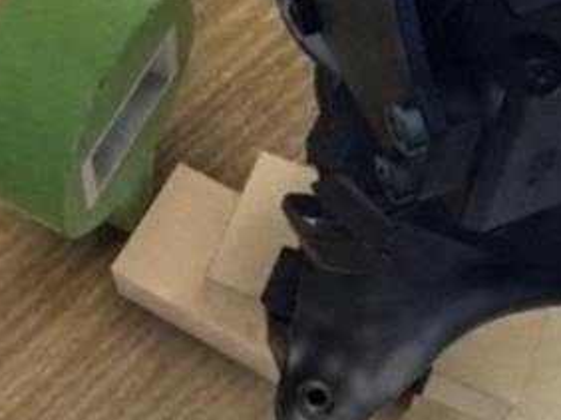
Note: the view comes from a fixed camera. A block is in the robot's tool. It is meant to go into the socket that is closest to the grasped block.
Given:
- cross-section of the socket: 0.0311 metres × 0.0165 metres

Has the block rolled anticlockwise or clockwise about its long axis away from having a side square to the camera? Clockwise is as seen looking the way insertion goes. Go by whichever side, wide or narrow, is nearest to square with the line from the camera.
Clockwise

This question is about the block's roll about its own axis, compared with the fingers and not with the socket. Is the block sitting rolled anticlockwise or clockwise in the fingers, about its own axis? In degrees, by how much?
Anticlockwise, 1.5°

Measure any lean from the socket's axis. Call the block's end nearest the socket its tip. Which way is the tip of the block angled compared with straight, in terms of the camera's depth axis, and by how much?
Toward the camera, 2.1°

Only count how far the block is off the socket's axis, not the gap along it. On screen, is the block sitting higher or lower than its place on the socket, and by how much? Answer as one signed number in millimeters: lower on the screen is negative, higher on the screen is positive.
-11.2 mm

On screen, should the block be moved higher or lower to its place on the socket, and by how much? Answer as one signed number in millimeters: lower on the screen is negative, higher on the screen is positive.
+11.2 mm

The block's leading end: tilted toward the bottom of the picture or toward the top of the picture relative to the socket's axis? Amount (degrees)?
Down, 4.7°

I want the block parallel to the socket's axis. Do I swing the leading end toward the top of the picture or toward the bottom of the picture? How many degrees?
Up, 4.7°

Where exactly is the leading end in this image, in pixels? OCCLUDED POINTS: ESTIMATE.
(232, 226)

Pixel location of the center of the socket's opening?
(131, 116)

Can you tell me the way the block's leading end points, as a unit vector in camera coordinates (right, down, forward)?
[-0.89, -0.33, 0.32]

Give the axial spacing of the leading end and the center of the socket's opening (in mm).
29.1 mm

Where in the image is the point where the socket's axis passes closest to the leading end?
(258, 176)

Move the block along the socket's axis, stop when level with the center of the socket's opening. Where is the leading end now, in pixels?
(106, 164)
